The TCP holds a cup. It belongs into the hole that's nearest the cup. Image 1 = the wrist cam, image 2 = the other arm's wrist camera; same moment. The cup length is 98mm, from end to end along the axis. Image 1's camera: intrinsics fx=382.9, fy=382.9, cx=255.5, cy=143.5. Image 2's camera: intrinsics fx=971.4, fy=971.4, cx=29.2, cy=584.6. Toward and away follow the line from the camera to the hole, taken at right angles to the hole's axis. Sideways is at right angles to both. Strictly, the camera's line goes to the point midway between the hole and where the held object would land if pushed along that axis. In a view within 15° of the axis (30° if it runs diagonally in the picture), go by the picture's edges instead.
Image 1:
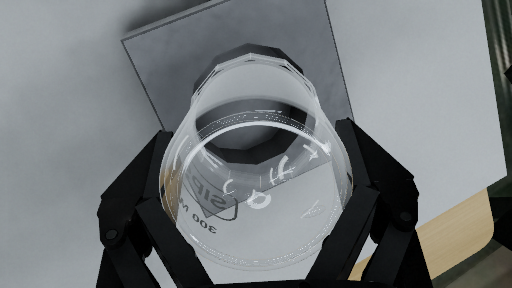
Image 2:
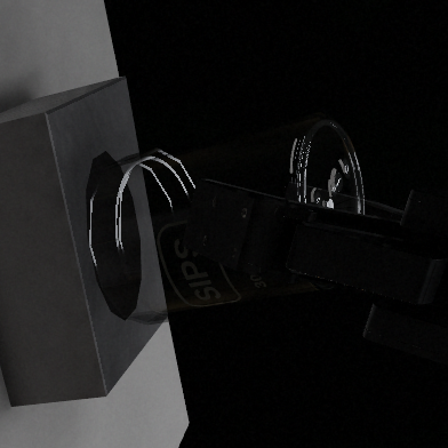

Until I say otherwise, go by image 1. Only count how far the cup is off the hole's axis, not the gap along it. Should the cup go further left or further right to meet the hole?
right
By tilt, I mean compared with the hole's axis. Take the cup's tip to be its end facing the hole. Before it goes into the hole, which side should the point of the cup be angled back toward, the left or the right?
It should be angled back toward the left.
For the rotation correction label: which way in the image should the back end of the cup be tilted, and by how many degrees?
Right, 16°
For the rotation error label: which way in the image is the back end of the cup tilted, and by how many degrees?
Left, 16°
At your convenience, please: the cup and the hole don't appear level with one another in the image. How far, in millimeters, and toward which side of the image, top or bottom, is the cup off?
Toward the bottom, 4.0 mm
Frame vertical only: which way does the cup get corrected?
Toward the top
